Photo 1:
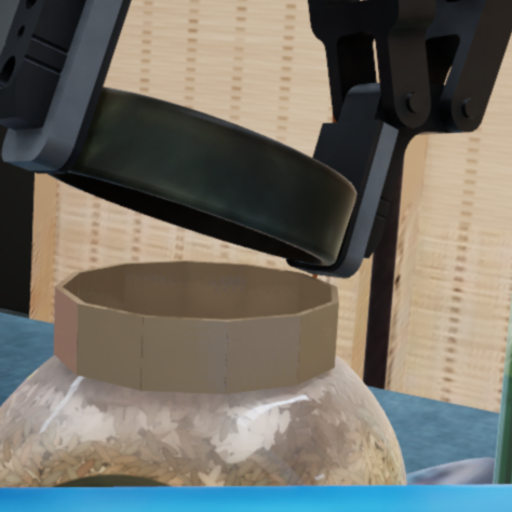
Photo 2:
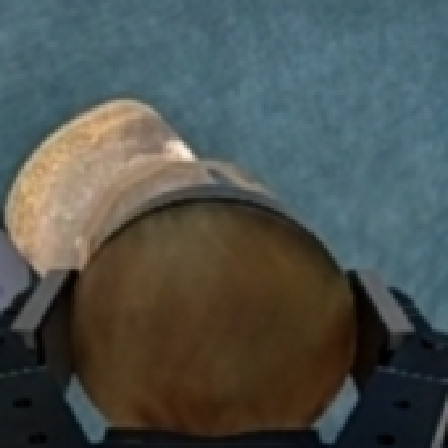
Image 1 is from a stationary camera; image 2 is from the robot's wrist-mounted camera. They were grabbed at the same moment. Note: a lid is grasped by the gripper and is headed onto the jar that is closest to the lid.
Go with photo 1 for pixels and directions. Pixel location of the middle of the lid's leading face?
(189, 220)

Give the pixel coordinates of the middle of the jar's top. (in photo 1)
(203, 286)

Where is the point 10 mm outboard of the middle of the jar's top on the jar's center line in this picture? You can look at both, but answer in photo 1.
(205, 240)

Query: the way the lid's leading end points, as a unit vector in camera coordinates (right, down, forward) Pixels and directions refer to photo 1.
[-0.30, 0.95, -0.12]

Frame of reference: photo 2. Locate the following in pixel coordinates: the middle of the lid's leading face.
(212, 315)

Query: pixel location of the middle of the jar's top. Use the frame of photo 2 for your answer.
(195, 271)

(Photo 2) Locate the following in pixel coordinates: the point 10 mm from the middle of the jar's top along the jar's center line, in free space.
(208, 281)

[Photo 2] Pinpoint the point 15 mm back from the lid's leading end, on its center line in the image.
(212, 339)

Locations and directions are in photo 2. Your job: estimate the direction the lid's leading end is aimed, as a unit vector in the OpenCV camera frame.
[0.01, -0.21, 0.98]

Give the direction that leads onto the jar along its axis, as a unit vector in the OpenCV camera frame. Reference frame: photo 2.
[-0.34, -0.14, 0.93]

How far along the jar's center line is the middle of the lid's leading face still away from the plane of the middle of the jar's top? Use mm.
13.2 mm

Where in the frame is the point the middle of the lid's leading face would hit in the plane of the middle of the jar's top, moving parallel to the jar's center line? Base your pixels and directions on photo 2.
(195, 300)

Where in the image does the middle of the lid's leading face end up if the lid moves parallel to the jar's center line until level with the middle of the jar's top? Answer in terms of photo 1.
(187, 279)

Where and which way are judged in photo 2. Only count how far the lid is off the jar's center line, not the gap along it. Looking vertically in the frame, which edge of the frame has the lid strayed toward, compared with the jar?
The bottom edge

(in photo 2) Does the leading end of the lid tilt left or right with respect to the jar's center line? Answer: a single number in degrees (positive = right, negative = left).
20

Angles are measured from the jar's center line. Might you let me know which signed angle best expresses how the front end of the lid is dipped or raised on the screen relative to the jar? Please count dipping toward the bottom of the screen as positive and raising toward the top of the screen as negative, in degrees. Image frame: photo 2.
-4°

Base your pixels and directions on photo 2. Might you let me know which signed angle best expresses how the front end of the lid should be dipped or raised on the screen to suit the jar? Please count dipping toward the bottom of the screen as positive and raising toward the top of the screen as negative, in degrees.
+4°

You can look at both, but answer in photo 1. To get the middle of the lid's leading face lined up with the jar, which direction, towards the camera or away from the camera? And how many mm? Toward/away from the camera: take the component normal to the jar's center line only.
towards, 7.0 mm

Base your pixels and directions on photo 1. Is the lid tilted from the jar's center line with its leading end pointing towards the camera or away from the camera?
towards
